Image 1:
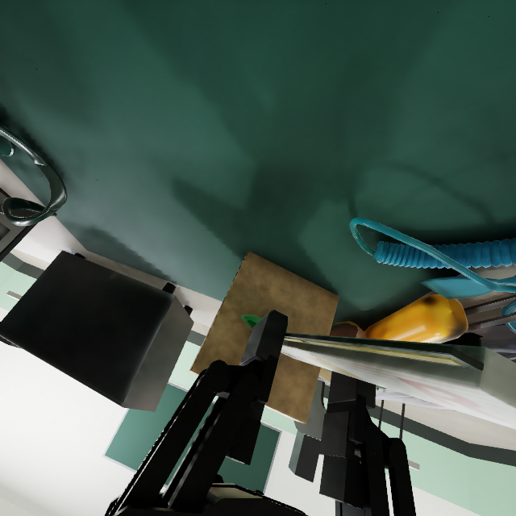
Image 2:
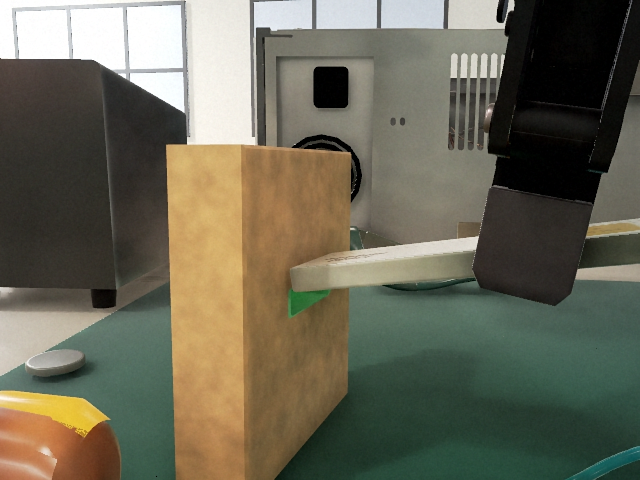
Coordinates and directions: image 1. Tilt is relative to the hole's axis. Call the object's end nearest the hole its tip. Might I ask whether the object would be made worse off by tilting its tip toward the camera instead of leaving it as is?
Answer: No
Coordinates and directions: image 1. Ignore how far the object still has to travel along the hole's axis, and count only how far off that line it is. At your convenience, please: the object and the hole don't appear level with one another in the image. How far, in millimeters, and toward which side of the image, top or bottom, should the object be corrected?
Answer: Toward the top, 8.5 mm
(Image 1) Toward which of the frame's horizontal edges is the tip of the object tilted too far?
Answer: Toward the top edge
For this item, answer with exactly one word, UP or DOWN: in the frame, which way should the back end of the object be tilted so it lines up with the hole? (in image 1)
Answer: UP
